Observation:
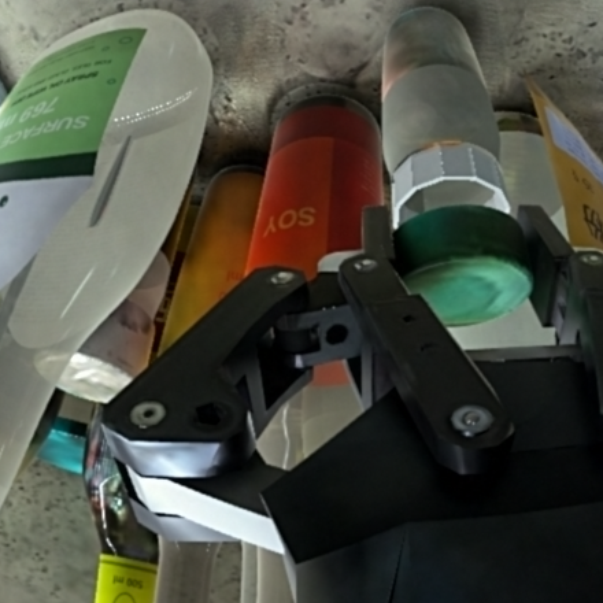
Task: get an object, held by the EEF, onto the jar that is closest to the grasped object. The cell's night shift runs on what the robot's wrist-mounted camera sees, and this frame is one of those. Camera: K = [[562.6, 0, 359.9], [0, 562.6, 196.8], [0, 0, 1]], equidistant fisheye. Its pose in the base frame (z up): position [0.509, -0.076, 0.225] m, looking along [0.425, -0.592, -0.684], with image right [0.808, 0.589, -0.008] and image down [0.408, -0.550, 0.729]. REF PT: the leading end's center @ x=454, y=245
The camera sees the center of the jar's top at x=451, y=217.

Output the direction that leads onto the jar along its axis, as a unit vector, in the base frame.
[0.00, 0.00, -1.00]

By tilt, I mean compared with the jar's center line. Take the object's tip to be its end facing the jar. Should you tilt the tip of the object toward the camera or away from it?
away

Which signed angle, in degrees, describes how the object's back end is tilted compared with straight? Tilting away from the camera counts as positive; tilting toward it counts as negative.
+4°

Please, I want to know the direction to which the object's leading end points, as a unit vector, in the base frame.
[-0.05, 0.04, -1.00]

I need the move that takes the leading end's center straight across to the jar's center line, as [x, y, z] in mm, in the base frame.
[0.6, -0.2, 0.0]

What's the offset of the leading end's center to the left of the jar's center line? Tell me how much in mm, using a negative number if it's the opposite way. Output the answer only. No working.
0.2
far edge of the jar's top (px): x=456, y=252
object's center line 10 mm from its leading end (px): x=458, y=274
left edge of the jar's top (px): x=393, y=225
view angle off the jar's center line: 49°
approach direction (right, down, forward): [0.01, -0.73, 0.68]
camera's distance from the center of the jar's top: 17.5 cm
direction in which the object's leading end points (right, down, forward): [-0.01, -0.77, 0.63]
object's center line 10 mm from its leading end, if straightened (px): x=457, y=273
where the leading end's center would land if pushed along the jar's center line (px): x=450, y=216
